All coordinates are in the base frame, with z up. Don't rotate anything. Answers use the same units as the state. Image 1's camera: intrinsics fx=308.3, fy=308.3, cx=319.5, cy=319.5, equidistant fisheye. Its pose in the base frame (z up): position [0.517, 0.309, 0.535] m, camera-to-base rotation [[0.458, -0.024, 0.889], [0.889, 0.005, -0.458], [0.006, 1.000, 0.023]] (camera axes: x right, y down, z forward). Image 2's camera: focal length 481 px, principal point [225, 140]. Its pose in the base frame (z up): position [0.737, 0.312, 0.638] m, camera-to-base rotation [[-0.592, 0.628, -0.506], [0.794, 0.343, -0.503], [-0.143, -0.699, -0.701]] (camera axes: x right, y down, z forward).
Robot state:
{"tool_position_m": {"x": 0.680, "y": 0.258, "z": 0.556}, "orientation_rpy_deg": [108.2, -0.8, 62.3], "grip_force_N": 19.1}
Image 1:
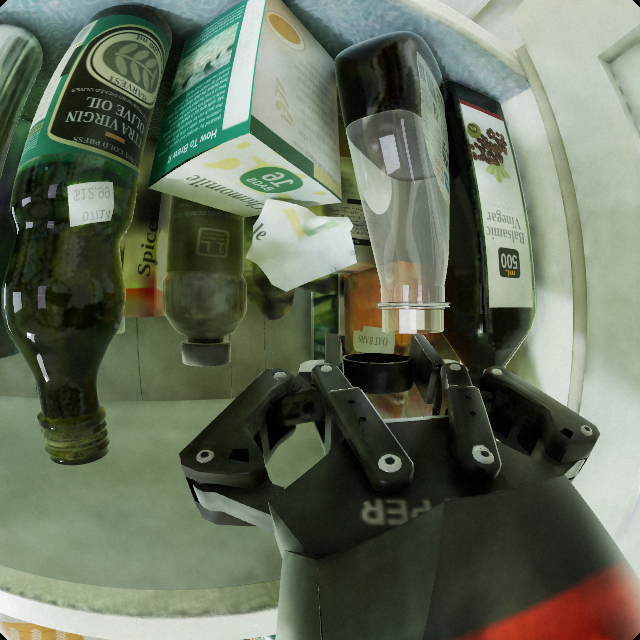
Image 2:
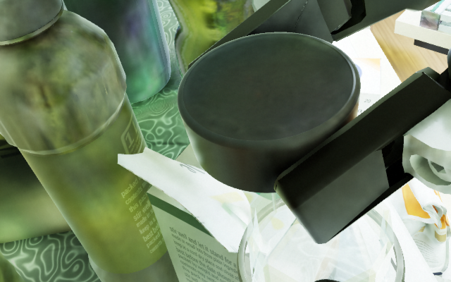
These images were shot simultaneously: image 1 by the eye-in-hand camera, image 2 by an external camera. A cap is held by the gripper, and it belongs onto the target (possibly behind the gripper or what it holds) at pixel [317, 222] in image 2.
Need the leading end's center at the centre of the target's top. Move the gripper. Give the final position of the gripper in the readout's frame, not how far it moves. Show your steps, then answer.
Now at {"x": 0.680, "y": 0.258, "z": 0.556}
Move by {"x": 0.009, "y": 0.017, "z": -0.013}
x: 0.680 + 0.009 = 0.689
y: 0.258 + 0.017 = 0.275
z: 0.556 - 0.013 = 0.543
Answer: {"x": 0.689, "y": 0.275, "z": 0.543}
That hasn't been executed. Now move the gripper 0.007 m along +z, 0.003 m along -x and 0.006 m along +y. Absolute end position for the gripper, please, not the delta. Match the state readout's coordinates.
{"x": 0.677, "y": 0.264, "z": 0.563}
